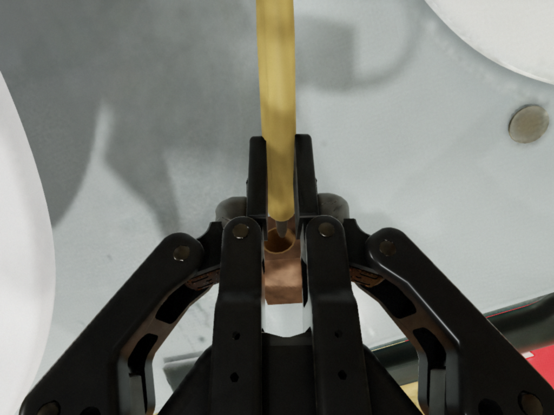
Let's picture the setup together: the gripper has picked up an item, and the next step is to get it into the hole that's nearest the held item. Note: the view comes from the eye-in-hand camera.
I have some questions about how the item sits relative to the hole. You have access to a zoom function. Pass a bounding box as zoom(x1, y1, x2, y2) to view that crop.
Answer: zoom(200, 140, 330, 270)
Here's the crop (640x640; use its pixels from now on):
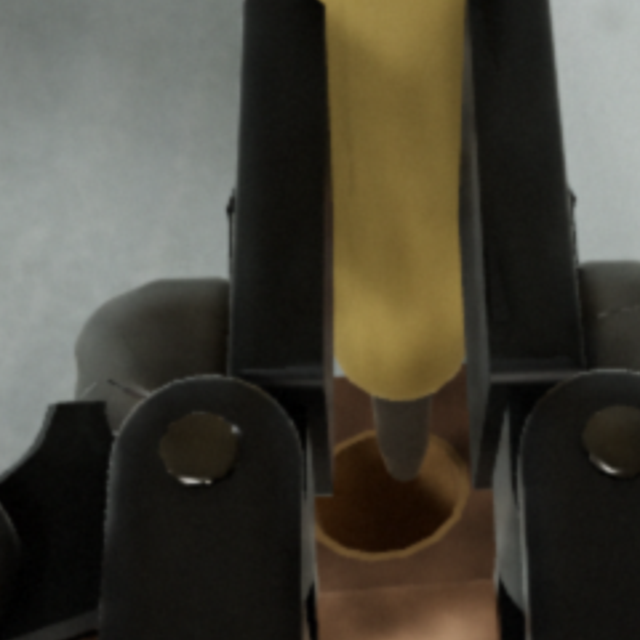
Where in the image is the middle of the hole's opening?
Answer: [385, 491]
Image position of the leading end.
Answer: [404, 469]
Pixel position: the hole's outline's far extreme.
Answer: [371, 436]
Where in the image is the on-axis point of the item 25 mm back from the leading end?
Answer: [399, 312]
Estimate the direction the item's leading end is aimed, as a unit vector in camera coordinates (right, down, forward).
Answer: [0.03, 0.70, 0.71]
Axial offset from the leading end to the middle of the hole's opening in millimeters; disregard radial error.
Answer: 1.2 mm
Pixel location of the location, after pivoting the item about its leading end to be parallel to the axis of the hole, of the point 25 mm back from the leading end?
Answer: [364, 313]
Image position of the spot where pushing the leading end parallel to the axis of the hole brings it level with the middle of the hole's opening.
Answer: [406, 476]
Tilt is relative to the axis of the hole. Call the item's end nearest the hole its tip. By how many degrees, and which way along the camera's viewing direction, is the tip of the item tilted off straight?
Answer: 2° away from the camera
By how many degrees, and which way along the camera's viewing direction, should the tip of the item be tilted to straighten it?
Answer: 2° toward the camera
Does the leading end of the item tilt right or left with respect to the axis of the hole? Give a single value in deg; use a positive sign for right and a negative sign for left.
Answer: -8
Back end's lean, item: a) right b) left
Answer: a
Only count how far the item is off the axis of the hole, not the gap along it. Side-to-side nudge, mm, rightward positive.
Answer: -2.7 mm
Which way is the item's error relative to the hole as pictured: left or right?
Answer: Right
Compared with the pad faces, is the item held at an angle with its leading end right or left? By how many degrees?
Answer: 2° right
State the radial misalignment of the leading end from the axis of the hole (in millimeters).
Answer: 3.0
